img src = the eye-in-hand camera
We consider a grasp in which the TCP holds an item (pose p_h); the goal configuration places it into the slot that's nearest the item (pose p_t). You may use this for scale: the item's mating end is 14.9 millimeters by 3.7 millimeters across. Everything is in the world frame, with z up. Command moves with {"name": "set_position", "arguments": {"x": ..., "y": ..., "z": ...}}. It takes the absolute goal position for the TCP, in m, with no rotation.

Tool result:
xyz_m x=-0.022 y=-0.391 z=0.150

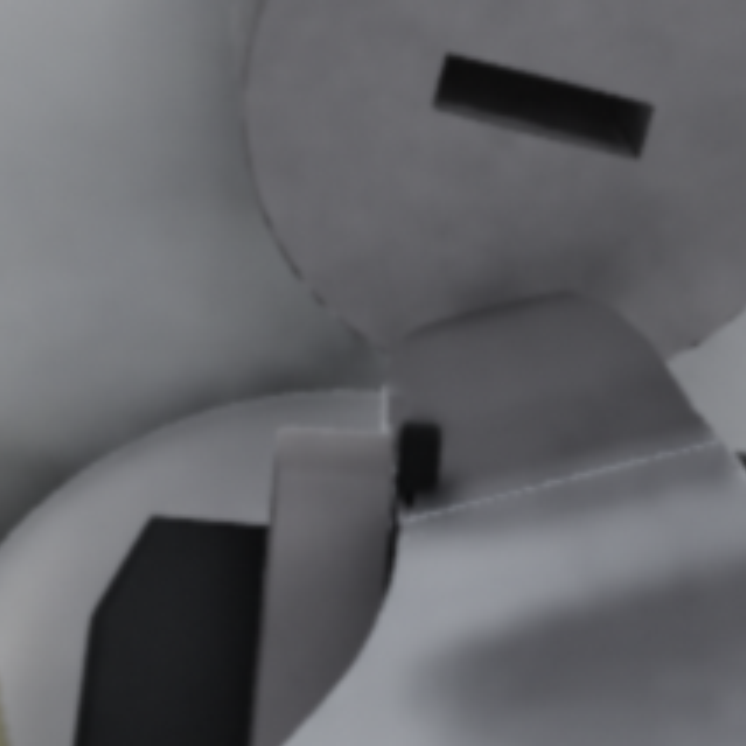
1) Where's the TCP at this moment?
x=-0.022 y=-0.391 z=0.150

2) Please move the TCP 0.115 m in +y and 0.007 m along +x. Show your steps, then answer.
Now at x=-0.022 y=-0.391 z=0.150
Move by x=0.007 y=0.115 z=0.000
x: -0.022 + 0.007 = -0.015
y: -0.391 + 0.115 = -0.276
z: 0.150 + 0.000 = 0.150
=> {"name": "set_position", "arguments": {"x": -0.015, "y": -0.276, "z": 0.150}}
